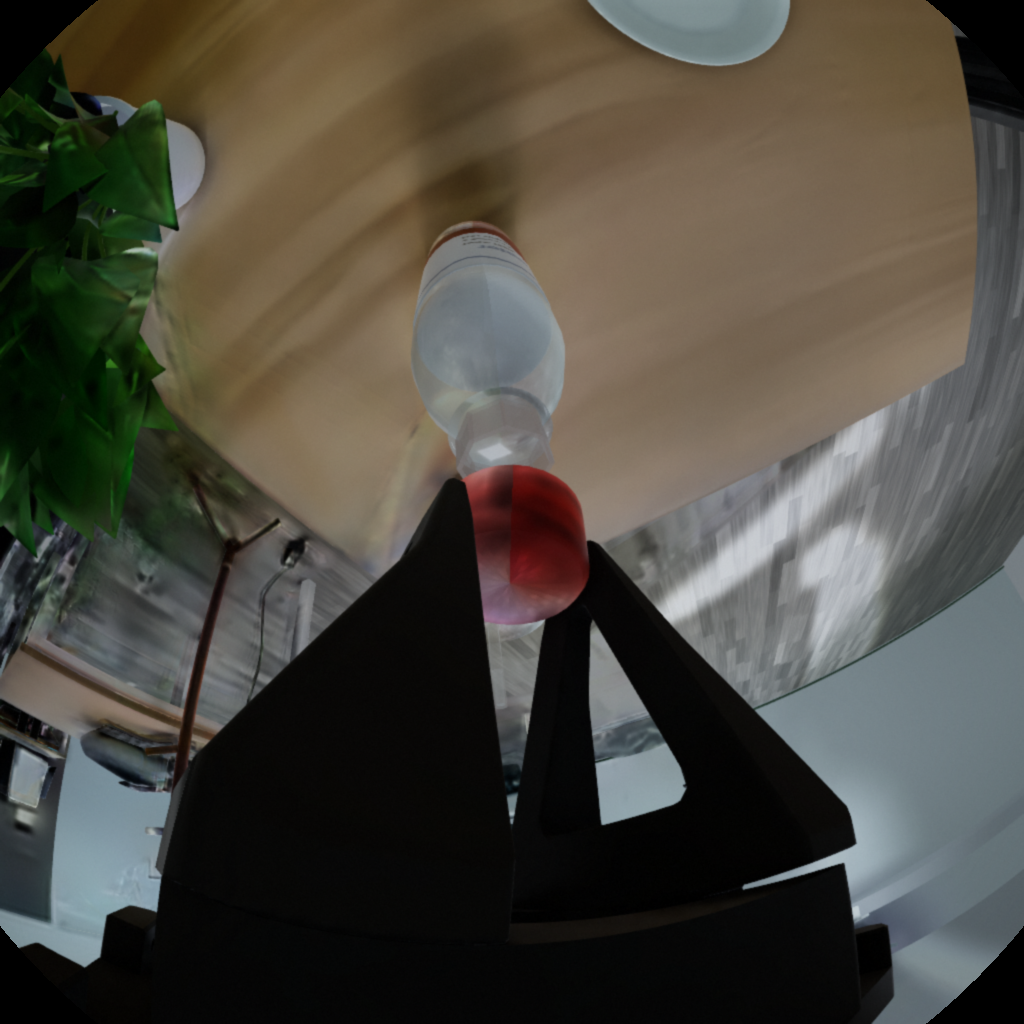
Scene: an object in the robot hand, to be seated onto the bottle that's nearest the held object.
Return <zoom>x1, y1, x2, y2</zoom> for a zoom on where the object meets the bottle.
<zoom>290, 270, 660, 640</zoom>
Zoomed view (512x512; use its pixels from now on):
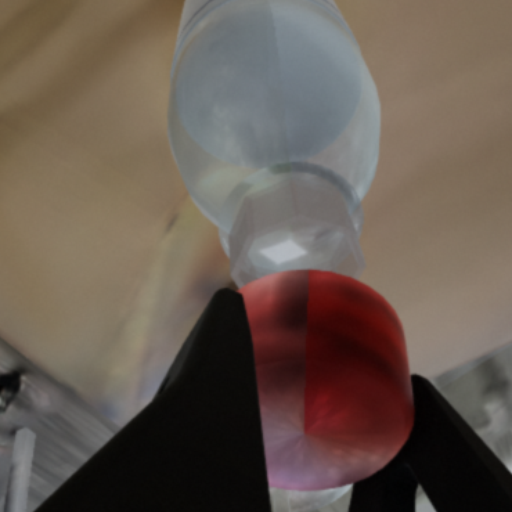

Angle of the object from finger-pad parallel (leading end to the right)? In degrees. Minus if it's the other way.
-1

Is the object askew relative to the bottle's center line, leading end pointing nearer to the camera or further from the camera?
further

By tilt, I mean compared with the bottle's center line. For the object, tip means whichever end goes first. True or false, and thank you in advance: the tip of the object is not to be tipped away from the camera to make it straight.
True

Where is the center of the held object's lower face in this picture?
(307, 351)

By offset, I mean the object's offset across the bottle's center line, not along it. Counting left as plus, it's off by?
0.9 mm

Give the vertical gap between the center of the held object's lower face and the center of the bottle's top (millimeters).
27.1

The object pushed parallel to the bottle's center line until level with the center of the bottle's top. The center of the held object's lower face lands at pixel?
(290, 247)

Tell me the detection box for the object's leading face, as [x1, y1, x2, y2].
[209, 270, 405, 416]

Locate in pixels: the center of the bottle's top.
(298, 270)

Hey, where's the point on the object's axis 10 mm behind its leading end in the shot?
(306, 397)

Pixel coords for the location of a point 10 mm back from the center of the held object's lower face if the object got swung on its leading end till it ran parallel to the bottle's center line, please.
(315, 399)

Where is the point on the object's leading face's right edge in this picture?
(408, 342)

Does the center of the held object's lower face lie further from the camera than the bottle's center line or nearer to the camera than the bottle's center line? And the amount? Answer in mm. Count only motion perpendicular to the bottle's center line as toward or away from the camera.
6.2 mm nearer

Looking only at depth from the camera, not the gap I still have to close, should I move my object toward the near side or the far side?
Toward the far side.

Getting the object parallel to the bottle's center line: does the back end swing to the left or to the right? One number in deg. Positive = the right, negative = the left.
7

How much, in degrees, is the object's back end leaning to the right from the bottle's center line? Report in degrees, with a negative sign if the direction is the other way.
-7

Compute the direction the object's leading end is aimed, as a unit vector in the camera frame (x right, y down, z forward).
[0.02, -0.67, 0.74]
